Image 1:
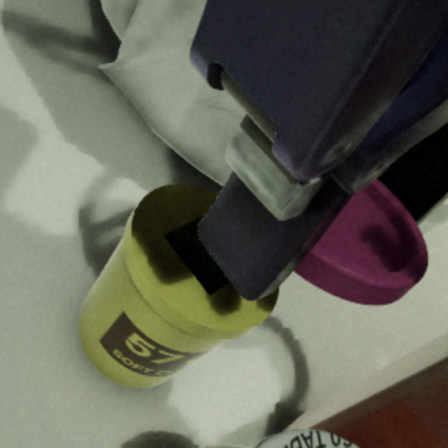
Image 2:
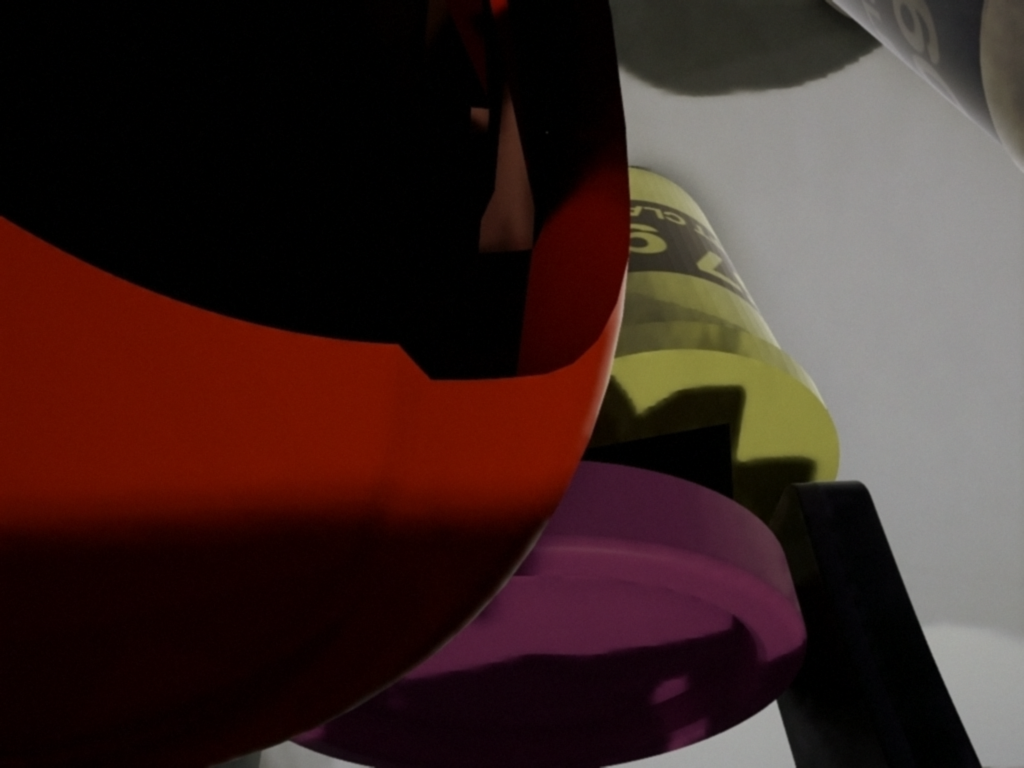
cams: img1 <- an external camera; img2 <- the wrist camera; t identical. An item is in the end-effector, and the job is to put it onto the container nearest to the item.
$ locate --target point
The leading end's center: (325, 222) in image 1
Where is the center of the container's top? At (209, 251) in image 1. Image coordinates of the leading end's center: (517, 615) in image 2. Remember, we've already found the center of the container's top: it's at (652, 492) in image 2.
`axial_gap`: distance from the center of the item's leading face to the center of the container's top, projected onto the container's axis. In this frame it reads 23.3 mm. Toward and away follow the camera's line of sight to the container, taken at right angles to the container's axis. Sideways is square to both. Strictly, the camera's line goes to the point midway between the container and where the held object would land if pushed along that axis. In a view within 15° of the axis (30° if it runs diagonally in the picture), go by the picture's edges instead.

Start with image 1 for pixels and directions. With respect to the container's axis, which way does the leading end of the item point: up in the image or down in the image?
Down
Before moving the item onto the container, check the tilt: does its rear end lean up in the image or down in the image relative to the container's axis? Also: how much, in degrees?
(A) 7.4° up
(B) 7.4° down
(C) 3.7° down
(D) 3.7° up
A
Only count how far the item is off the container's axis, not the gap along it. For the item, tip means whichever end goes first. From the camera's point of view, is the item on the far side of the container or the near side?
The far side
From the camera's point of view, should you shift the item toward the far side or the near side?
The near side
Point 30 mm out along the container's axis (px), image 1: (273, 183)
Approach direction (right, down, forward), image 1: [-0.47, 0.60, 0.65]
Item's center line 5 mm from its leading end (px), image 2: (519, 666)
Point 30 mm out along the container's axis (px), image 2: (706, 724)
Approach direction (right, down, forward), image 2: [-0.05, -0.66, 0.75]
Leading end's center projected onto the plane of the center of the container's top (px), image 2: (505, 441)
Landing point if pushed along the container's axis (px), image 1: (272, 268)
